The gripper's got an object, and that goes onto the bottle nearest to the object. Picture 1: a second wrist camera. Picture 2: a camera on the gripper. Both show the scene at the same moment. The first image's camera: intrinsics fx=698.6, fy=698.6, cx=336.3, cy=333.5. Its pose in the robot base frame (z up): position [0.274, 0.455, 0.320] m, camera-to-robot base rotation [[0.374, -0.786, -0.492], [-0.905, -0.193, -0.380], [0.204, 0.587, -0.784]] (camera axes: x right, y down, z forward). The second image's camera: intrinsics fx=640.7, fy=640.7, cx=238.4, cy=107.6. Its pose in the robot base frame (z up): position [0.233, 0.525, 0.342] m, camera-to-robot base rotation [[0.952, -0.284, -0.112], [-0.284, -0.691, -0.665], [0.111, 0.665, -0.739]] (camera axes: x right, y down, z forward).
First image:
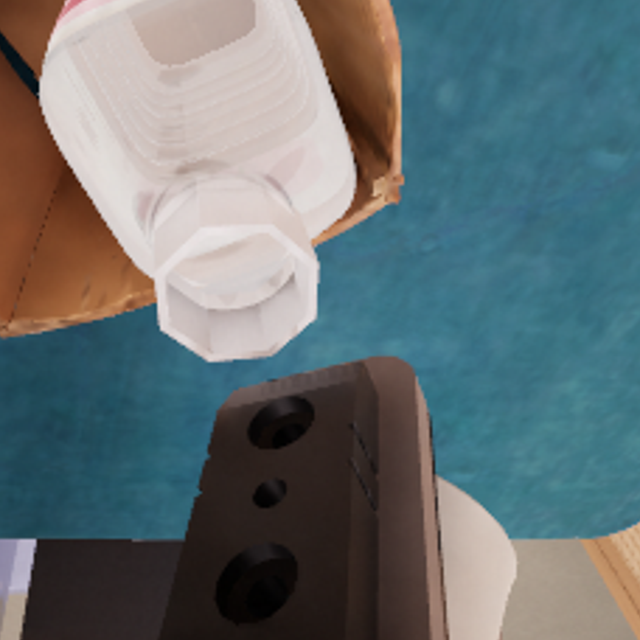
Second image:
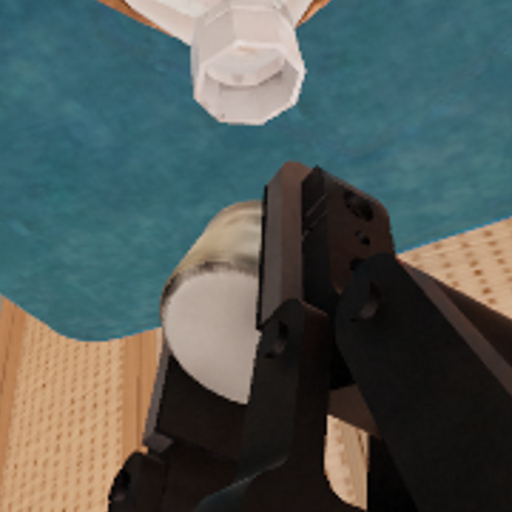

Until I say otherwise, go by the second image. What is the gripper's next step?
Tilt the object's rear end 23 degrees right and 25 degrees farther from the camera, pivoting on its leading end. Move the object 2.4 mm right and 16.8 mm closer to the camera. Then guide it straight on.
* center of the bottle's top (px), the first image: (238, 297)
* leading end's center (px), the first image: (383, 531)
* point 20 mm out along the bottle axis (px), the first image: (252, 379)
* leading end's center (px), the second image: (272, 270)
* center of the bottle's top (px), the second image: (249, 84)
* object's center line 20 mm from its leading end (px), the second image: (237, 333)
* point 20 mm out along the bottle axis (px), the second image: (260, 145)
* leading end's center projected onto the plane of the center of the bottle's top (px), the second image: (248, 137)
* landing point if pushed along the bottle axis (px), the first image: (323, 341)
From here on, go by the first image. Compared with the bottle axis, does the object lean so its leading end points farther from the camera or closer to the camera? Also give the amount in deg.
closer, 4 degrees
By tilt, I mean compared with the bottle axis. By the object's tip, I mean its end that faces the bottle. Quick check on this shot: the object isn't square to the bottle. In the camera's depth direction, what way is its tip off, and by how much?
Toward the camera, 4°
